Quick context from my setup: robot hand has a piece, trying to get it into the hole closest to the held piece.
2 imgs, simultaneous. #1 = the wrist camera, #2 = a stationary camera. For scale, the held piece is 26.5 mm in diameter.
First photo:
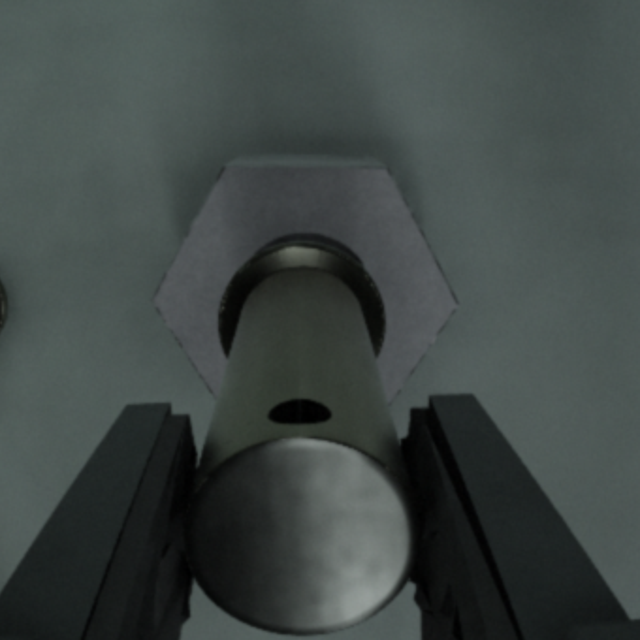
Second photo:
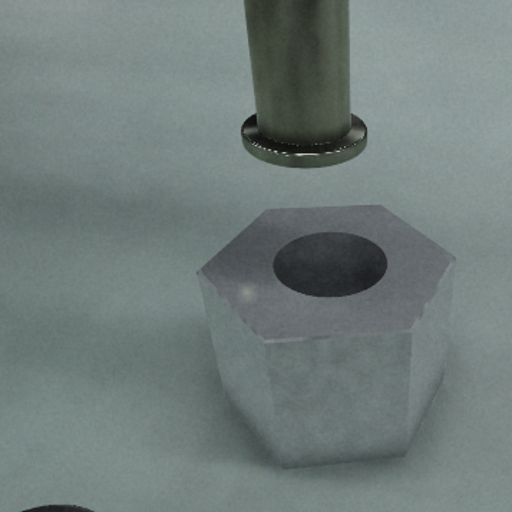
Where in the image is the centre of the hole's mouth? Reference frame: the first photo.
(304, 300)
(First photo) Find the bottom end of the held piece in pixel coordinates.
(301, 321)
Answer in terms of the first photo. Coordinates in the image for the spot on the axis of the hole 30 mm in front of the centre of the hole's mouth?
(303, 345)
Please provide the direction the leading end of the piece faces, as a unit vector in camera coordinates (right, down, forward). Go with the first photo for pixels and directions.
[0.02, -0.45, 0.89]
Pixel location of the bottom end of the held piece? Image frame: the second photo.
(305, 141)
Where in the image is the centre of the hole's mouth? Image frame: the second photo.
(330, 262)
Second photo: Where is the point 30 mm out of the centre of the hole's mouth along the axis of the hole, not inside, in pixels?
(324, 147)
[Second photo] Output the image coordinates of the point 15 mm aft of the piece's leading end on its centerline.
(301, 70)
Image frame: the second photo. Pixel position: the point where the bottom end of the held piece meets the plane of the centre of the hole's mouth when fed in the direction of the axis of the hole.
(314, 259)
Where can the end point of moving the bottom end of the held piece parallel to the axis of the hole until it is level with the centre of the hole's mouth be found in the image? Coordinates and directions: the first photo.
(303, 279)
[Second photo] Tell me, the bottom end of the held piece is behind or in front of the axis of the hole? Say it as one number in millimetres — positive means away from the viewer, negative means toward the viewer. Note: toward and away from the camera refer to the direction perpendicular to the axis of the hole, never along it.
1.8
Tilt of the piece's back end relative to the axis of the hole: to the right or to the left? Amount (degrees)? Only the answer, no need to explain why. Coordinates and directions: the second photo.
1° right
